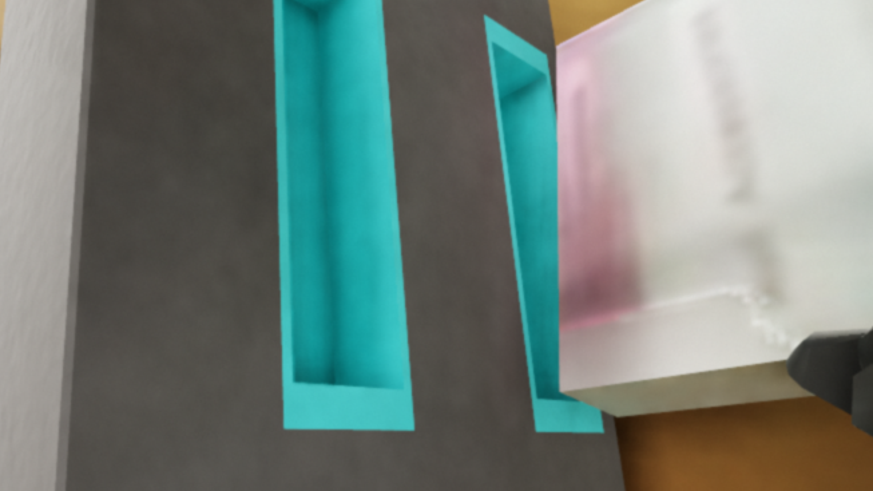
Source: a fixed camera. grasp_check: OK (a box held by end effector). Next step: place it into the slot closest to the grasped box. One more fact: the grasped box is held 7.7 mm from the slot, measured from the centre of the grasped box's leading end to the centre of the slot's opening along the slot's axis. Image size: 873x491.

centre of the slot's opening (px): (542, 217)
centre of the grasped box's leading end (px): (585, 220)
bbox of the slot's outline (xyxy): [491, 40, 595, 402]
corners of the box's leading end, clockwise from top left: (556, 46), (603, 93), (617, 417), (559, 392)
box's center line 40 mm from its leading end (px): (828, 147)
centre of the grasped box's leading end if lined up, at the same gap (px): (576, 204)
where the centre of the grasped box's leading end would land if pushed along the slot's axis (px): (550, 232)
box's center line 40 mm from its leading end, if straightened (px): (825, 138)
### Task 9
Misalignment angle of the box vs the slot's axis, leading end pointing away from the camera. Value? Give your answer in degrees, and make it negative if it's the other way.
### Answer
-0.5
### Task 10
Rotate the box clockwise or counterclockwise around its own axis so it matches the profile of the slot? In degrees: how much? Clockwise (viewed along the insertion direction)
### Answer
counterclockwise, 10.8 deg
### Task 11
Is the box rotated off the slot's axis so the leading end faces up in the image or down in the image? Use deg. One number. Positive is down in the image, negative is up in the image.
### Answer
-2.0
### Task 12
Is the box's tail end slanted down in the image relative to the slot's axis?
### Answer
yes
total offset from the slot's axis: 0.0035 m
